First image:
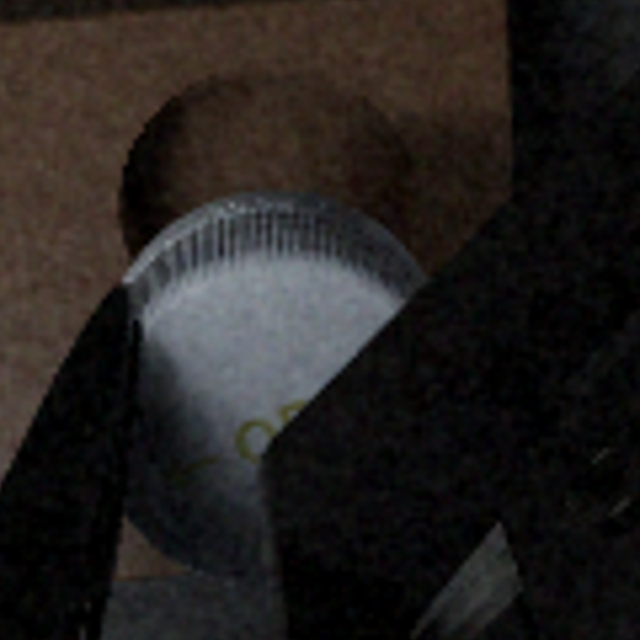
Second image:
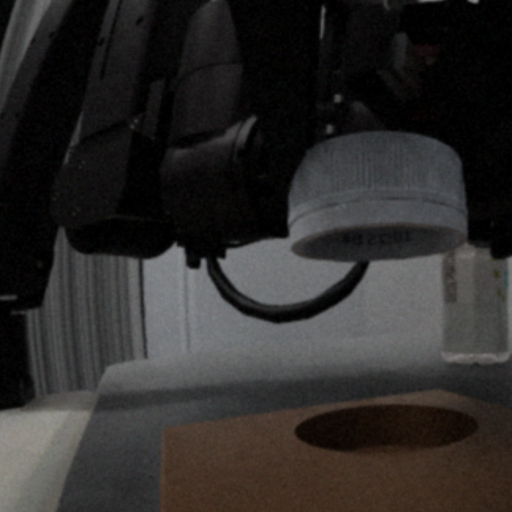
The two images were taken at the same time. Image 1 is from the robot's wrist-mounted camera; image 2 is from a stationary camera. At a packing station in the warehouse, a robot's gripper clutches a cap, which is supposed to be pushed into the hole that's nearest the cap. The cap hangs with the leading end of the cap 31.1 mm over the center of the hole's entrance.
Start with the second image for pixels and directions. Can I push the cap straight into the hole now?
No. Tilt the cap's tail end 4 degrees towards the camera, pivoting on its leading end. Then guide it straight in.

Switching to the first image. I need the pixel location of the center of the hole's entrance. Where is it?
[269, 206]

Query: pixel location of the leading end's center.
[274, 348]

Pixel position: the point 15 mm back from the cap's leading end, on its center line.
[279, 426]

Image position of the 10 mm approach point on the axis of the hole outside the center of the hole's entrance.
[271, 245]

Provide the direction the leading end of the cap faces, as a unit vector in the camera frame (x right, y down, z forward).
[-0.08, -0.18, 0.98]

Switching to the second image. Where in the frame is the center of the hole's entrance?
[386, 424]

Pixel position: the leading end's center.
[379, 246]

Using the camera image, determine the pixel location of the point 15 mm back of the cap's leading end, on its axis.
[374, 165]

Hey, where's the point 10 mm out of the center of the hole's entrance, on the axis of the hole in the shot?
[384, 368]

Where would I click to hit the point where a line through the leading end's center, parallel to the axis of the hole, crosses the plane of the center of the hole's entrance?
[385, 424]

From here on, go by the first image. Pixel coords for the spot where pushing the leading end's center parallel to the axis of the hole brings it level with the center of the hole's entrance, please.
[267, 208]
